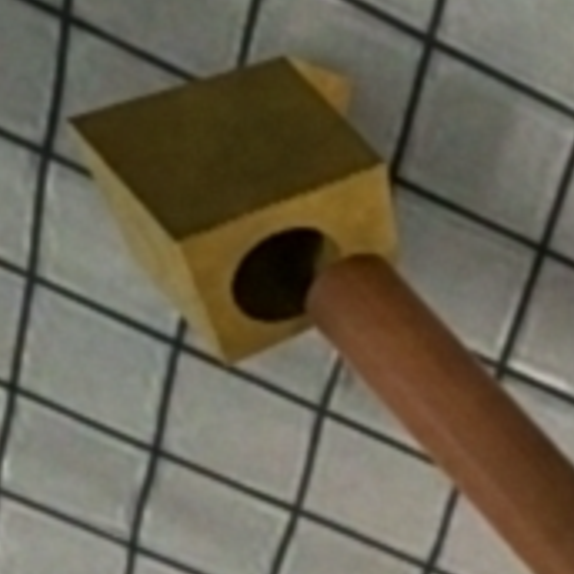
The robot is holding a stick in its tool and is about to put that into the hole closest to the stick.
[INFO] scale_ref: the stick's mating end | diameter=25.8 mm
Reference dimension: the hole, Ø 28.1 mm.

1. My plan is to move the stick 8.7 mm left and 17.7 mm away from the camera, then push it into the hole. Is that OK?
No. That move goes the wrong way. Move the stick 8.7 mm left and 17.7 mm toward the camera. Then slide it straight in.
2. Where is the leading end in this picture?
(350, 292)
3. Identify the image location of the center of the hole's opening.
(289, 276)
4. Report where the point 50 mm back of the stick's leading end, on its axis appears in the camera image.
(470, 424)
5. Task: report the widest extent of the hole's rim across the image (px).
119 px
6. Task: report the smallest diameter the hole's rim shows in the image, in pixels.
86 px
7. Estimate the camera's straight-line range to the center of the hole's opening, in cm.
24.9 cm
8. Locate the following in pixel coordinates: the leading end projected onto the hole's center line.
(289, 276)
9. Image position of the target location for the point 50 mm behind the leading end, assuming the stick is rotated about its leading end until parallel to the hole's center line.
(471, 423)
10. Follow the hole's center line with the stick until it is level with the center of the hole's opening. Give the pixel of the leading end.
(350, 292)
